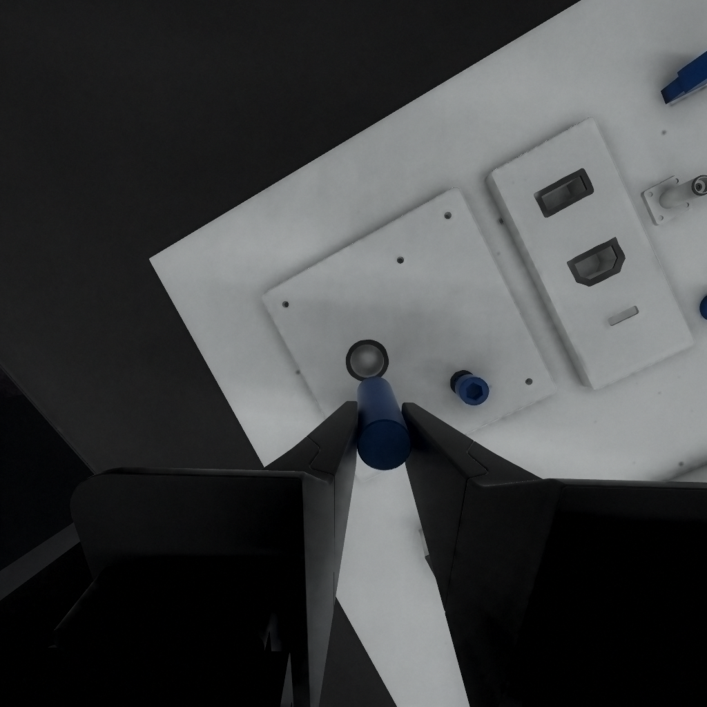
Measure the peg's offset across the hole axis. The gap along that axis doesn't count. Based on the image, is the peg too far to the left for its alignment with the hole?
No
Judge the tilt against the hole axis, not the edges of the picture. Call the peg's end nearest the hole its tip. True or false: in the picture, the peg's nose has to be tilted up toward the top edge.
False
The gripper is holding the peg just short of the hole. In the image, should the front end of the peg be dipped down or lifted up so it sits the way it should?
down
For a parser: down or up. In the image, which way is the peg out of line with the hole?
down
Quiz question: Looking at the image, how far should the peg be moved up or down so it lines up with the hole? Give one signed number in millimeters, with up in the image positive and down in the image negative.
+12.3 mm
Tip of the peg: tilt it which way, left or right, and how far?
3° to the right
